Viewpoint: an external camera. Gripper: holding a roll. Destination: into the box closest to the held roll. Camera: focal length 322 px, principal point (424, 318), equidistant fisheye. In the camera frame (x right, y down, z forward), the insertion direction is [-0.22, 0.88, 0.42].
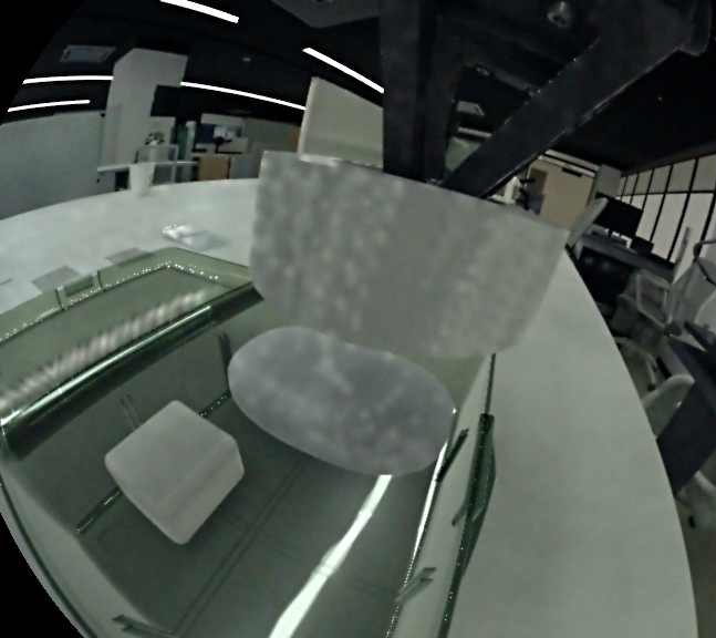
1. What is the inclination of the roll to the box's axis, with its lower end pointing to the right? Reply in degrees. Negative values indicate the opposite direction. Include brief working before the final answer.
Lower end at (399, 270)
20 mm back along its center line: (422, 183)
If it were straight, that would be at (418, 182)
The difference has a component of 4.4 px to the right
At about 4.71 px/mm, that's 4.4 / 4.71 = 0.9 mm
Its tail end leans asin(0.9 / 20) = 3° that way, so its lower end points to the left
Answer: -3

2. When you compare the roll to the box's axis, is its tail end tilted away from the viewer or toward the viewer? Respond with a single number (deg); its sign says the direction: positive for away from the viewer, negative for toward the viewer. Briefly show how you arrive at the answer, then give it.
If it were straight, the roll would be seen about 72° from end-on
It's seen about 72° from end-on
Its tail end leans 72 - 72 = 0°
Answer: 0

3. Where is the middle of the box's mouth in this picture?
(283, 383)

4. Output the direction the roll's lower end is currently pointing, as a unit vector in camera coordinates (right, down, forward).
[-0.27, 0.86, 0.43]

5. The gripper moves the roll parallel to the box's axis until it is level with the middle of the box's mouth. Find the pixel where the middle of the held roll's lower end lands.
(375, 398)
